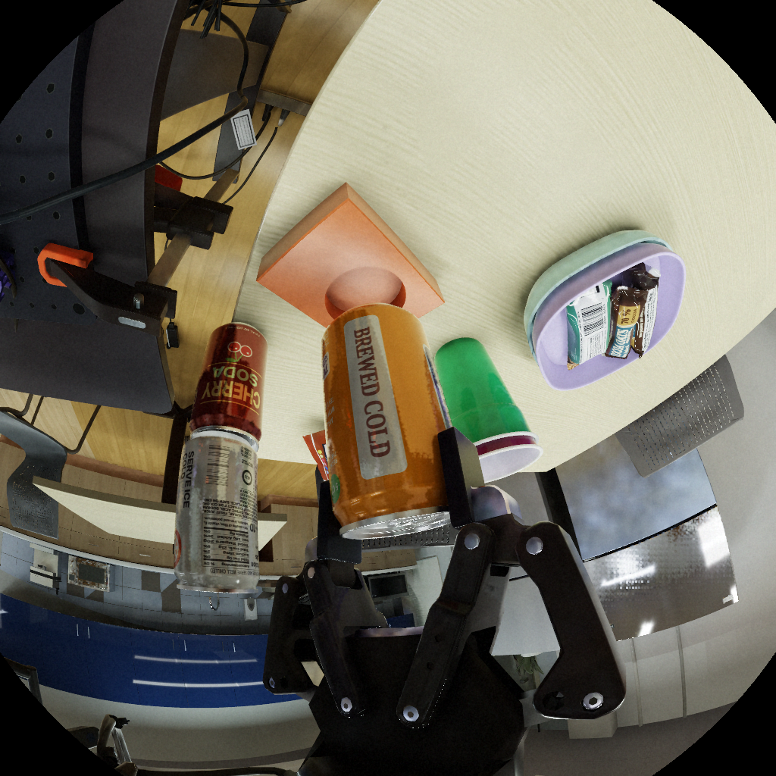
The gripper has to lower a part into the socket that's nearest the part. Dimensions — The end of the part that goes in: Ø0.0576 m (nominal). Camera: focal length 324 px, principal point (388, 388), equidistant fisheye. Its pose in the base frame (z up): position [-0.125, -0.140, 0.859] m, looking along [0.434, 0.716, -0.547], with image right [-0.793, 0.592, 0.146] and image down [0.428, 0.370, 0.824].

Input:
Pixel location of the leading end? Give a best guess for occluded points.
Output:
(371, 332)
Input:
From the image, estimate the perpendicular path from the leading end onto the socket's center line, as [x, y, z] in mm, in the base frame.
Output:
[11.5, 17.3, 0.0]
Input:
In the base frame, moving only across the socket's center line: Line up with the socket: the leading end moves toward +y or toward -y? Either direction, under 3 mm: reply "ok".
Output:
+y
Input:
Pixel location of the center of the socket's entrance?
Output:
(365, 299)
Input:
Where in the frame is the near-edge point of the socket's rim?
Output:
(360, 267)
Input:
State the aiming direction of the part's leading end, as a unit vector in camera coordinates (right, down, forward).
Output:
[-0.16, -0.84, 0.53]
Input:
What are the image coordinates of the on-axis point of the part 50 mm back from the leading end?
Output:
(385, 410)
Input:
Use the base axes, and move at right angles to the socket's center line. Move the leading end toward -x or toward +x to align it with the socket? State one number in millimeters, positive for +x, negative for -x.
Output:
11.5
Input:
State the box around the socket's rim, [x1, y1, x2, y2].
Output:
[324, 266, 405, 328]
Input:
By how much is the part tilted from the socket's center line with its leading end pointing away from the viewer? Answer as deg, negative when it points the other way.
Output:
-1
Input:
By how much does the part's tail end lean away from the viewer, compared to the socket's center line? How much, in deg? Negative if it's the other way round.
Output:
1
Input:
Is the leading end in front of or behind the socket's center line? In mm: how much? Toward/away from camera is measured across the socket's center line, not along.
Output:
in front, 20.8 mm
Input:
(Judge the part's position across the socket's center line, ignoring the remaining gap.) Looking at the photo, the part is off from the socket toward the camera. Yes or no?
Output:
Yes
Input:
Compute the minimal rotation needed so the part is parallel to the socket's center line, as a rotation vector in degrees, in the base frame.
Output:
[2, 0, 0]
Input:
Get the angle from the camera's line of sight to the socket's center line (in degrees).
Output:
41°
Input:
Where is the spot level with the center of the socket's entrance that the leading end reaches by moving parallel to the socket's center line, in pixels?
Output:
(362, 277)
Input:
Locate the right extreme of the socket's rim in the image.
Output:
(406, 294)
